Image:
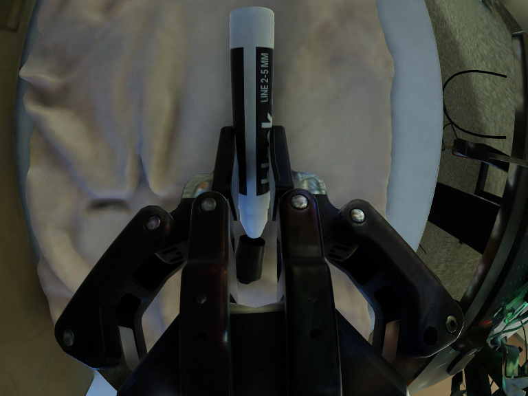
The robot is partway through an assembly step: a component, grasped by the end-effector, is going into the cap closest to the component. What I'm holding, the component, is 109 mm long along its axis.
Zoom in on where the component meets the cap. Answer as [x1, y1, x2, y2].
[190, 150, 310, 270]
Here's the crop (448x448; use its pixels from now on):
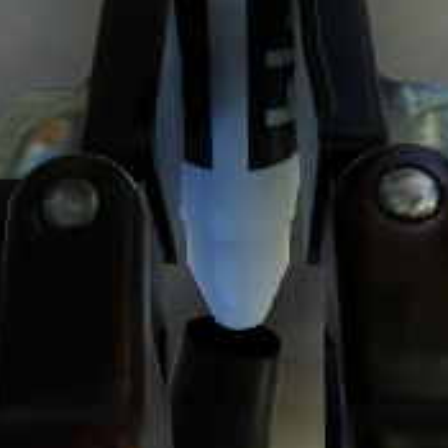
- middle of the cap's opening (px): [233, 336]
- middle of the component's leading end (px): [239, 311]
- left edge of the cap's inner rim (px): [186, 327]
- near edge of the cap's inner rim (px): [229, 358]
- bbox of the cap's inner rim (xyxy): [186, 315, 279, 359]
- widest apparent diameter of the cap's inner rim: 95 px
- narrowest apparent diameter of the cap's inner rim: 41 px
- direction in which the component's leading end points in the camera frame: [-0.01, 0.87, 0.50]
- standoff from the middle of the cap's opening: 6 mm
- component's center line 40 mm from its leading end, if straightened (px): [291, 45]
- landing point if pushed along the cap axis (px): [233, 344]
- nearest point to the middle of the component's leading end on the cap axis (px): [239, 304]

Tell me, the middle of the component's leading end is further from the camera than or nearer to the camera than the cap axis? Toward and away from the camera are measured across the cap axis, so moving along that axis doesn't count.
nearer

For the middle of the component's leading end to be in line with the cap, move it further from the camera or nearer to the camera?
further

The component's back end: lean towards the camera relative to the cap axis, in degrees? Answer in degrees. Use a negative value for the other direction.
15

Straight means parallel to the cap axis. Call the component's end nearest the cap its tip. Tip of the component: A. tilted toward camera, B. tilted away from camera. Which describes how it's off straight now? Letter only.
B
